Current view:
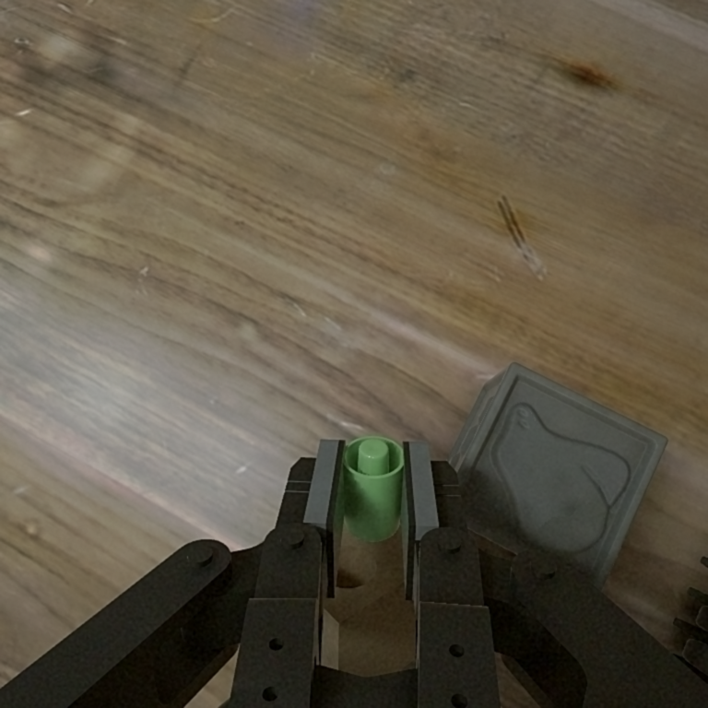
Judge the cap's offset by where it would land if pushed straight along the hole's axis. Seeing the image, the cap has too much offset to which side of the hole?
The right
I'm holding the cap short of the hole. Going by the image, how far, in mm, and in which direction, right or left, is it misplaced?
7.0 mm, right
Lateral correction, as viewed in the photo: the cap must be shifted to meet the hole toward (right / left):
Left
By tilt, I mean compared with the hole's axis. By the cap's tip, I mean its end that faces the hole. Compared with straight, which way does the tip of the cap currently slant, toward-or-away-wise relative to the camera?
Away from the camera
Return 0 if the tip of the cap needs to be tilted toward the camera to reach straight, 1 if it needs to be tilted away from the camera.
0
